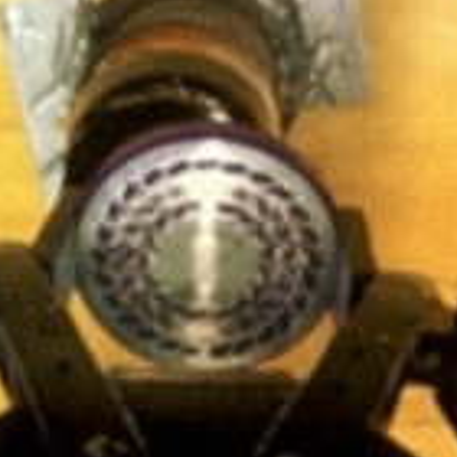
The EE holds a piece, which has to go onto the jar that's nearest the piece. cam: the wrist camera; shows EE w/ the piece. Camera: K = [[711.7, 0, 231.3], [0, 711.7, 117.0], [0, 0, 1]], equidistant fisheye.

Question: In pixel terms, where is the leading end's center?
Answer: (207, 247)

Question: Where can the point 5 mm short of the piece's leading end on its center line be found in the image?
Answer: (206, 257)

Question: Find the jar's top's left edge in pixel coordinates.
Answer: (60, 183)

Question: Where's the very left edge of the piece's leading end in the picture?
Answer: (74, 230)

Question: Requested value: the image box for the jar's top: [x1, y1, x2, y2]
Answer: [60, 96, 268, 287]

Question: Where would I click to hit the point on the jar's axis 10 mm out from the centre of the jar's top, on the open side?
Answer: (160, 213)

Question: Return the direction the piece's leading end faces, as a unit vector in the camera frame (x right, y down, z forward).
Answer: [-0.01, -0.28, 0.96]

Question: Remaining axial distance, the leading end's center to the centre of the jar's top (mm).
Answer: 29 mm

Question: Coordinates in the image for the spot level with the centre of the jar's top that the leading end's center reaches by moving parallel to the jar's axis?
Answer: (209, 199)
